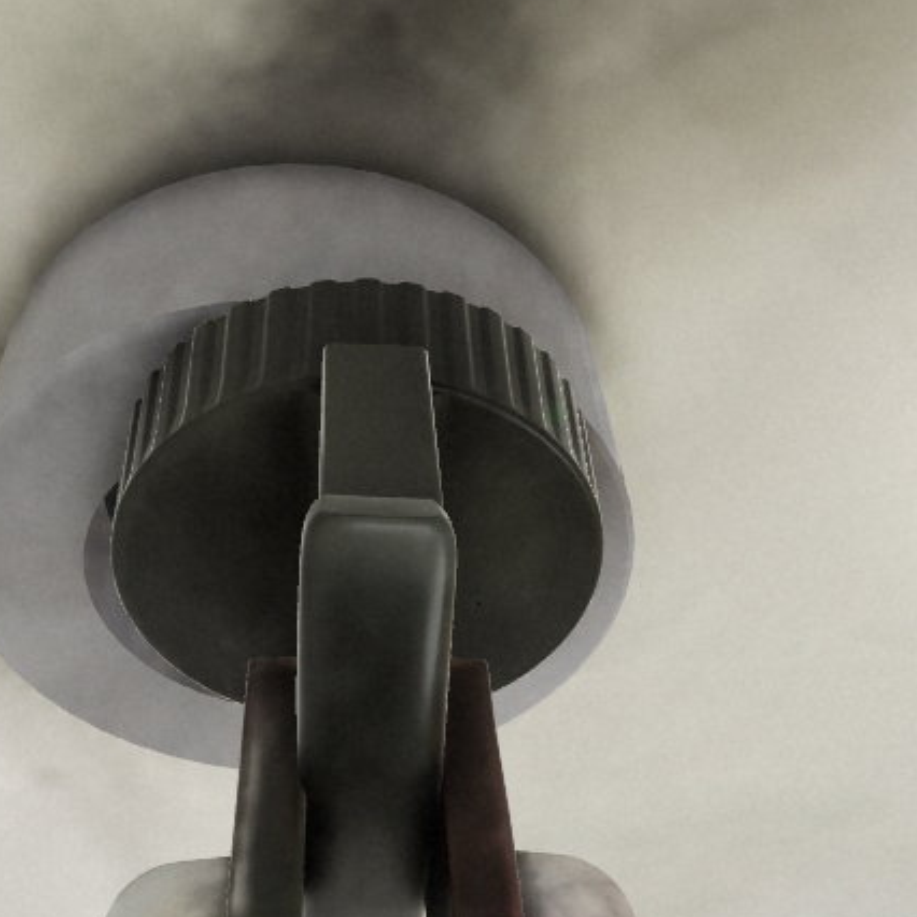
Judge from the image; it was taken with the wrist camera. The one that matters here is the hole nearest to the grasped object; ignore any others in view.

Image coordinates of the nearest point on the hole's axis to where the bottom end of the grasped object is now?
x=300, y=589
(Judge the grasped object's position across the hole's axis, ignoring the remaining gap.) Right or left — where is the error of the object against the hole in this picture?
Right
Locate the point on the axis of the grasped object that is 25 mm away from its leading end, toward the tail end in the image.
x=362, y=590
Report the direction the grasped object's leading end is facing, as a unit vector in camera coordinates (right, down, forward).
[-0.07, -0.63, 0.77]
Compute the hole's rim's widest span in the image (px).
428 px
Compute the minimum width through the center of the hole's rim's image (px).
291 px
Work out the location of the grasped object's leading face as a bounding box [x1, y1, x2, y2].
[127, 275, 585, 623]
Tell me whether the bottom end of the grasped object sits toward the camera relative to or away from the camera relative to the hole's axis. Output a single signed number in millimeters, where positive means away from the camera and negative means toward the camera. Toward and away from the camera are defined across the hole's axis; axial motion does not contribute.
-26.7
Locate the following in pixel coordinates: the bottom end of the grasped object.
x=359, y=470
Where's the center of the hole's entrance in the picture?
x=300, y=580
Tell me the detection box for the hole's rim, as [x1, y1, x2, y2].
[83, 418, 511, 710]
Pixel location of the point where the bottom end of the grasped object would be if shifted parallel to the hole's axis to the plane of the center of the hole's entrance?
x=359, y=461
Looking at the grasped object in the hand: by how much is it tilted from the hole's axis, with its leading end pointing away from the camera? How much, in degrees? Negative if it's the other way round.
+1
